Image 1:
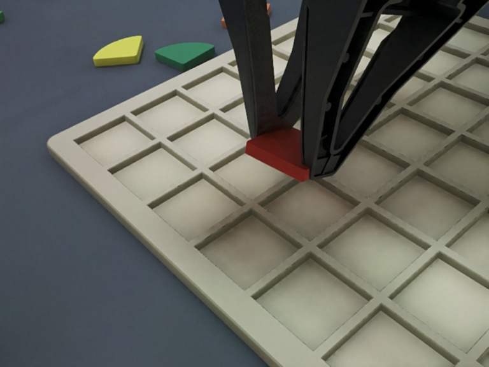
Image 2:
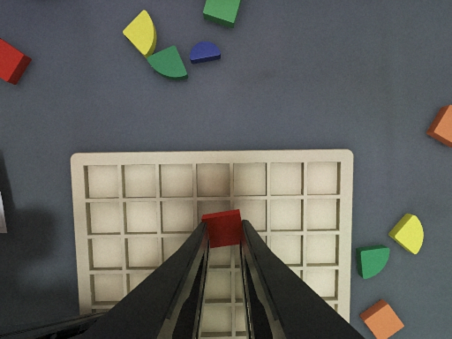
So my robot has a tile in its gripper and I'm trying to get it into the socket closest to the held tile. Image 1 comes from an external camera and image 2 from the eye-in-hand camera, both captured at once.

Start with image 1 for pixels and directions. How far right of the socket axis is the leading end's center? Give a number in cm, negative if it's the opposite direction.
-0.5

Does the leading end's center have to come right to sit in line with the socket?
Yes

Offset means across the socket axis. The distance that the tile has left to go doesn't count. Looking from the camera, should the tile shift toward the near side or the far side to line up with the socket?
Near side

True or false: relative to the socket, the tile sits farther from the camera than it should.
True

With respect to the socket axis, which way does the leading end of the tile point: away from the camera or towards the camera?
Towards

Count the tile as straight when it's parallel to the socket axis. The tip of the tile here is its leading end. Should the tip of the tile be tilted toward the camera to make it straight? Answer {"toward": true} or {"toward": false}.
{"toward": false}

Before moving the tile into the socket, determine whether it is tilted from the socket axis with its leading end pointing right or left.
Left

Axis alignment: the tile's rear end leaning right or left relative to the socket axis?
Right

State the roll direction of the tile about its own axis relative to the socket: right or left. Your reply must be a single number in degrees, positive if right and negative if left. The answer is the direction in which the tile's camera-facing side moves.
9.6

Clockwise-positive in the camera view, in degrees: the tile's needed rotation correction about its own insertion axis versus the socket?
9.6°

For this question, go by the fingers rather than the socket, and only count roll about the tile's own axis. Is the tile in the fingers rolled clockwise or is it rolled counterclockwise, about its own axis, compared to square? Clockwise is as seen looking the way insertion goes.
Counterclockwise
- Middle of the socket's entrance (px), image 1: (308, 203)
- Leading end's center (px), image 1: (292, 157)
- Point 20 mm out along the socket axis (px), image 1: (308, 160)
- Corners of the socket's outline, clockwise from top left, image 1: (257, 203), (307, 170), (360, 202), (309, 241)
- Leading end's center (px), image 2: (224, 226)
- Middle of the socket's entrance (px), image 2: (213, 216)
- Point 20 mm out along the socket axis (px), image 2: (211, 228)
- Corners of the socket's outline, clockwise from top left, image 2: (197, 200), (230, 200), (230, 232), (197, 233)
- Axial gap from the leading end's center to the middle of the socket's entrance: 1.6 cm
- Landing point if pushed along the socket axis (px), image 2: (224, 217)
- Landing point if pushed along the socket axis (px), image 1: (293, 191)
